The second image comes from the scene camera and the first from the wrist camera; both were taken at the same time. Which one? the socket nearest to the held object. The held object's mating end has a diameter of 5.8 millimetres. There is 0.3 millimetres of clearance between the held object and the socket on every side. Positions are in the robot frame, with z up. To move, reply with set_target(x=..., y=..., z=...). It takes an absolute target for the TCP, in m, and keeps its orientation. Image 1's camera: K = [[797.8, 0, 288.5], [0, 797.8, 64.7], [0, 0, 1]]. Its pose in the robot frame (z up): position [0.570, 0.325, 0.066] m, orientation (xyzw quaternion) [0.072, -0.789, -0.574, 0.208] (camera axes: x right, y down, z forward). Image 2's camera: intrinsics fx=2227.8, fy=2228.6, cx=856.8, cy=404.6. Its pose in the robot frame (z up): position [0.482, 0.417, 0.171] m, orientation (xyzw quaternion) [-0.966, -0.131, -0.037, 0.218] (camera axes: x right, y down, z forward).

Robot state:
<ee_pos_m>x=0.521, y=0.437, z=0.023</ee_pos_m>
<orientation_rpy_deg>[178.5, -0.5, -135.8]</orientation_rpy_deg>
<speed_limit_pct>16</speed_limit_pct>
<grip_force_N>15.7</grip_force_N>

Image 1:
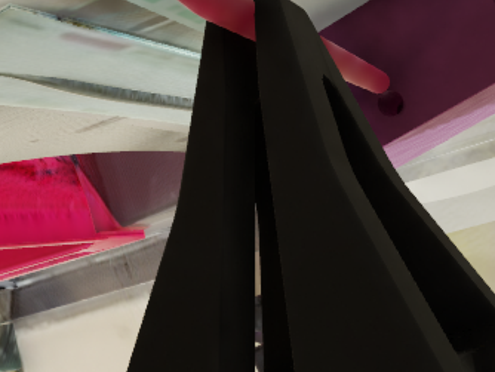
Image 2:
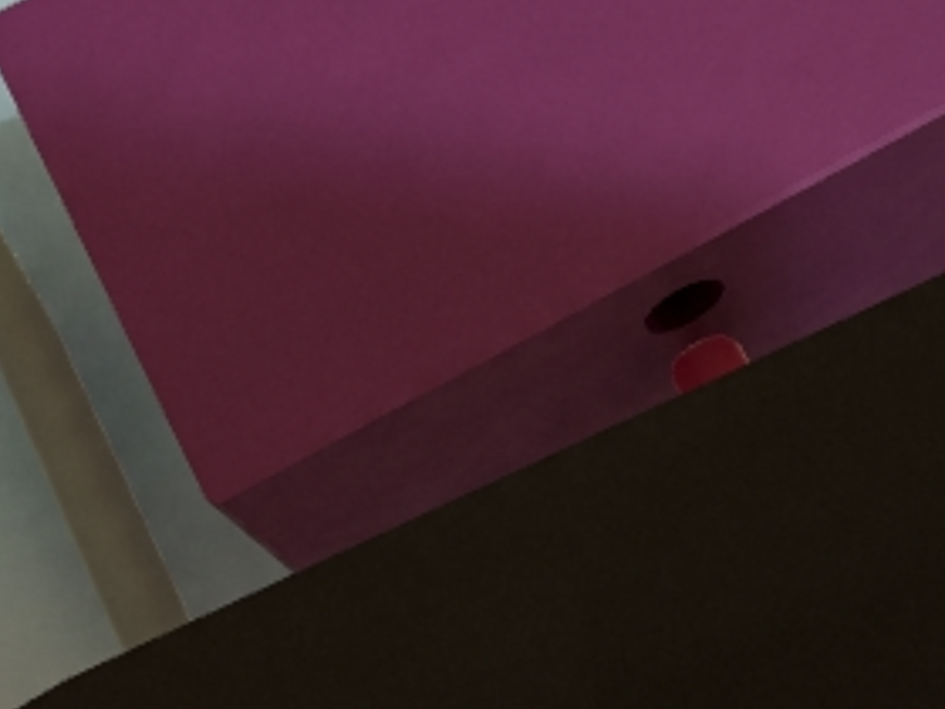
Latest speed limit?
16%
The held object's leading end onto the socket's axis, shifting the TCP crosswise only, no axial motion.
set_target(x=0.520, y=0.436, z=0.028)
